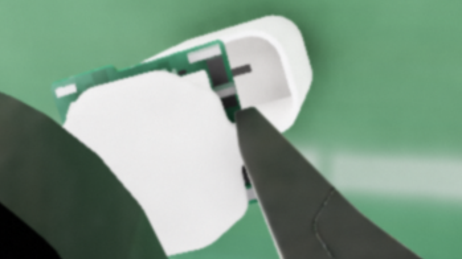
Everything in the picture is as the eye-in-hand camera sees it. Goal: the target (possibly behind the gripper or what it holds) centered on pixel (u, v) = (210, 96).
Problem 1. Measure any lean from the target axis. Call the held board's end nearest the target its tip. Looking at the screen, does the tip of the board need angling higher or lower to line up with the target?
Lower

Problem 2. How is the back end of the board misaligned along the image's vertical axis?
Tilted down

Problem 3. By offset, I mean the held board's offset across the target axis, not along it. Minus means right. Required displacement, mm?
-2.0 mm

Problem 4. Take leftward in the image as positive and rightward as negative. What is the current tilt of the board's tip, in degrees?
13°

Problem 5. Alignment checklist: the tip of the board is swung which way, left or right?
left

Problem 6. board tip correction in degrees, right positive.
13

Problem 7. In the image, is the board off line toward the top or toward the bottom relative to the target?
Toward the bottom
